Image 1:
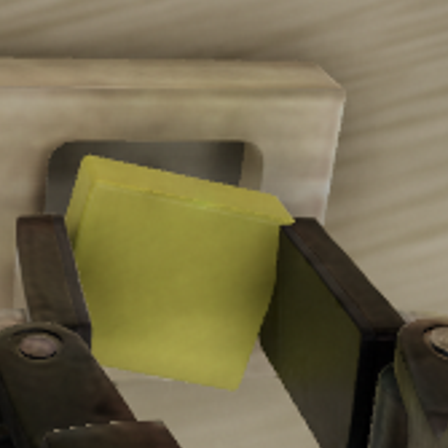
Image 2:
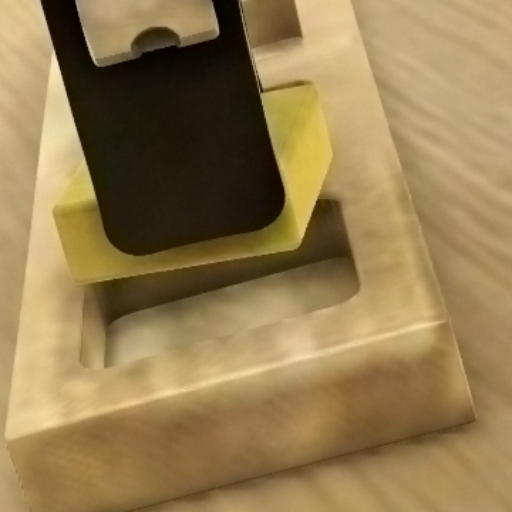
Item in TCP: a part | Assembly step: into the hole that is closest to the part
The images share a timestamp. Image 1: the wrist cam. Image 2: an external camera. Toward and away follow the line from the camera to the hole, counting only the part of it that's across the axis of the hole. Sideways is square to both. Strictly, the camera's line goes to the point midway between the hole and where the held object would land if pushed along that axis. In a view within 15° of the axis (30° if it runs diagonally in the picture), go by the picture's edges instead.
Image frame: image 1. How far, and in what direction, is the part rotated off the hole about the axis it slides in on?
11 degrees clockwise
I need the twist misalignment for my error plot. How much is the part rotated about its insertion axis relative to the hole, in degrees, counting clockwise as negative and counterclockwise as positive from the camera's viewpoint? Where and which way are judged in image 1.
-11°
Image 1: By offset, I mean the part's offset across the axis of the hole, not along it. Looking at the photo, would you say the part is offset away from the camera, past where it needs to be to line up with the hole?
No
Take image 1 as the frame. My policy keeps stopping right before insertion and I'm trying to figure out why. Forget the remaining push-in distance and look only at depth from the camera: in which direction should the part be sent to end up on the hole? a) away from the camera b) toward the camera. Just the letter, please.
a
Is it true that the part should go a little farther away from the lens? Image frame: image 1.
Yes
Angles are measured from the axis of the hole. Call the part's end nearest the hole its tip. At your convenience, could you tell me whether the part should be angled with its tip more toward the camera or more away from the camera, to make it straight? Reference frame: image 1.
Toward
